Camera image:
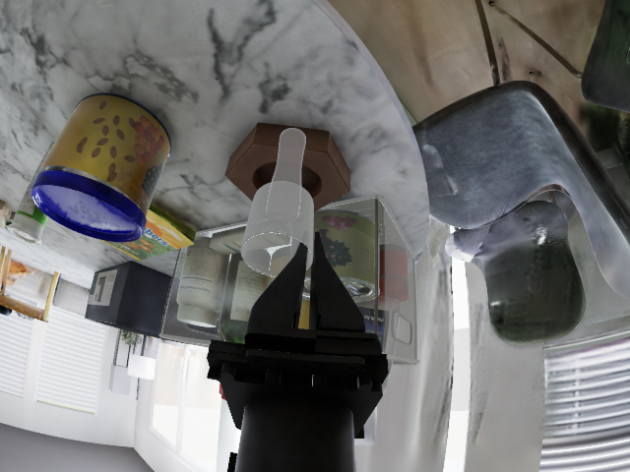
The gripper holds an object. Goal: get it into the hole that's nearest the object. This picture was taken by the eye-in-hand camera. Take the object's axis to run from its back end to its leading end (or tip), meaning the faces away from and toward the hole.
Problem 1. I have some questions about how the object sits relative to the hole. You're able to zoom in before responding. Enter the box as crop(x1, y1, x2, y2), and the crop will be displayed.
crop(200, 110, 370, 280)
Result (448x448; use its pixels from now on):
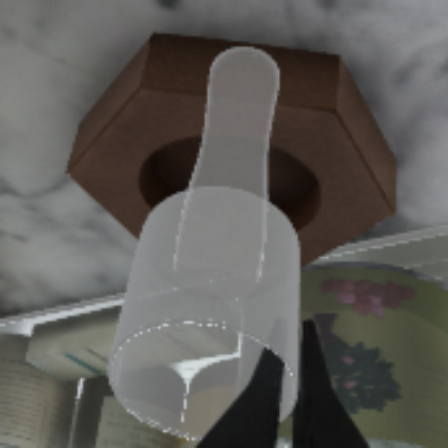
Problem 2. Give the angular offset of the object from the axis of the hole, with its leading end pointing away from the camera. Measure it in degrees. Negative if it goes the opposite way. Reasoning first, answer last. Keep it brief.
If it were straight, the object would be seen about 60° from end-on
It's seen about 44° from end-on
Its back end leans 60 - 44 = 16° closer to the camera, so its leading end points farther from the camera
So: 16
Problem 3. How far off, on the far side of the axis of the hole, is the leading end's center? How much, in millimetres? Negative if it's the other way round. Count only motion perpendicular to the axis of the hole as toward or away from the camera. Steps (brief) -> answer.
Leading end at (220, 244), hole at (229, 193)
Gap along the axis ≈ 8.5 mm
Pushed straight in, it lands at (224, 218)
Its miss has a component of 25.9 px farther from the camera
Scale that way ≈ 2.0 px/mm
Offset = 25.9 / 2.0 = 13.0 mm
So: 13.0
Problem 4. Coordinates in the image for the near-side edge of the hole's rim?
(238, 136)
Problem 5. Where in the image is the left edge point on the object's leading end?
(141, 233)
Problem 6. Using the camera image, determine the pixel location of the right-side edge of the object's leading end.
(298, 256)
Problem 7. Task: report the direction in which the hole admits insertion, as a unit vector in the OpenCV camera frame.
[0.08, -0.90, 0.42]
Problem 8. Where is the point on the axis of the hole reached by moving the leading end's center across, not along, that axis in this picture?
(225, 220)
